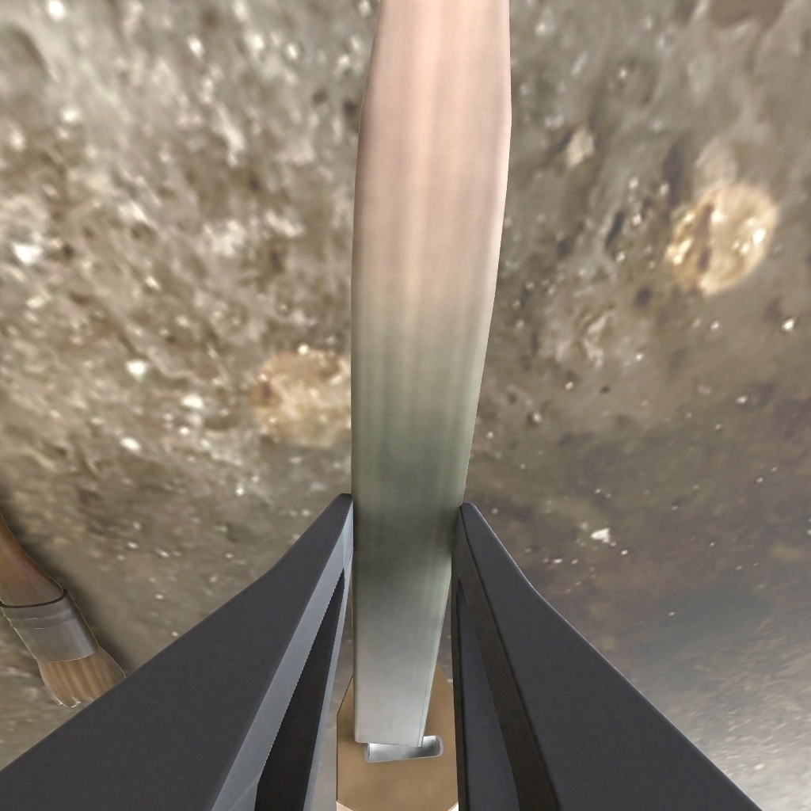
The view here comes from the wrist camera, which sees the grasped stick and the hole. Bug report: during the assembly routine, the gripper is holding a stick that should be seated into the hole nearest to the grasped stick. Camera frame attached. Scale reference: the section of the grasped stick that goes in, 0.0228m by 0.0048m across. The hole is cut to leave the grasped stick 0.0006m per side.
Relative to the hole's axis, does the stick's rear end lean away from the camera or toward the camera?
toward
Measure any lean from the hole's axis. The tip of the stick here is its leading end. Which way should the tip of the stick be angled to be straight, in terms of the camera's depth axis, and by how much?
Toward the camera, 3.6°
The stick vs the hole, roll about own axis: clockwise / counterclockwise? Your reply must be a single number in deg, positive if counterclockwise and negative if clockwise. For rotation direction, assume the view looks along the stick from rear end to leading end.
-8.8
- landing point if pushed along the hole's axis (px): (388, 741)
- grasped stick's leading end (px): (388, 739)
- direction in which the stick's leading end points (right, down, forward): [-0.05, 0.80, 0.60]
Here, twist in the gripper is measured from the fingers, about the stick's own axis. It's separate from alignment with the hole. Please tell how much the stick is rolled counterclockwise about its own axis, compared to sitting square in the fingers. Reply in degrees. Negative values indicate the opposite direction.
-0.2
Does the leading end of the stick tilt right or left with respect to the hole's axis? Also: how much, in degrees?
left, 0.6 deg
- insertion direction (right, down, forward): [-0.04, 0.84, 0.54]
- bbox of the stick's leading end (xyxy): [353, 729, 422, 749]
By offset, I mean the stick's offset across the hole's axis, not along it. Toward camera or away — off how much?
1.8 mm away from the camera.
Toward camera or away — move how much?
1.8 mm toward the camera.
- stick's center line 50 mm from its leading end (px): (394, 662)
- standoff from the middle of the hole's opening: 1.3 mm
